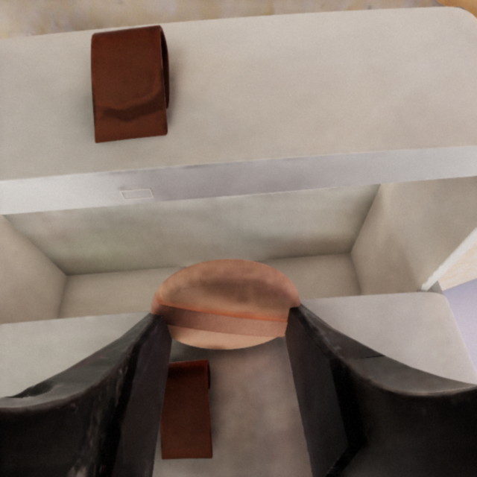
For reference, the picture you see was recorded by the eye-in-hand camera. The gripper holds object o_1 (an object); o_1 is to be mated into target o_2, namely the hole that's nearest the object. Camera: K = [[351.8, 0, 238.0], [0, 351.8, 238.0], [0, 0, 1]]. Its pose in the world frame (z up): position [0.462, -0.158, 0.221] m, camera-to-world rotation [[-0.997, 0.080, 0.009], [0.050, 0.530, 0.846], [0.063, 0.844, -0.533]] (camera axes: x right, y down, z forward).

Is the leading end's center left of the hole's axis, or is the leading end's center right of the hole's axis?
Right
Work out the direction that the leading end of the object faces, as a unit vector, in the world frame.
[0.00, 0.16, -0.99]
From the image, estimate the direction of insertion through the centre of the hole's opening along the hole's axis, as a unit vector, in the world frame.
[0.00, 0.00, -1.00]
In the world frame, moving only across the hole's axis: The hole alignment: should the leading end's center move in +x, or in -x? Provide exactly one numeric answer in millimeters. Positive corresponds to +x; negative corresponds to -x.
20.9
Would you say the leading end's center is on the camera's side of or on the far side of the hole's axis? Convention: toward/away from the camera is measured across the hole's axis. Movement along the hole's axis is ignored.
Far side
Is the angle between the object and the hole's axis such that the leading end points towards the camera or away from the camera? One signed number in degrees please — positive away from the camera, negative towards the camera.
9
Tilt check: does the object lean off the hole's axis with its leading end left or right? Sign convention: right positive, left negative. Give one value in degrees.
1
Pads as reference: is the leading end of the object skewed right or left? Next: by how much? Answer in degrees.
0°
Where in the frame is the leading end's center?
(227, 300)
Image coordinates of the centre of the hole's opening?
(172, 268)
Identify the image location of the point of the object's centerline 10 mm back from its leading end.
(227, 322)
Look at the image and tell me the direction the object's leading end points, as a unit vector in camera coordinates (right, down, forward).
[-0.05, -0.75, 0.66]
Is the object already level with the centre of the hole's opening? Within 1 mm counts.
No
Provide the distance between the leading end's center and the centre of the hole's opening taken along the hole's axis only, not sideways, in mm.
11.8
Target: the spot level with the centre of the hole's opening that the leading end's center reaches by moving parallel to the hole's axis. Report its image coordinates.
(225, 274)
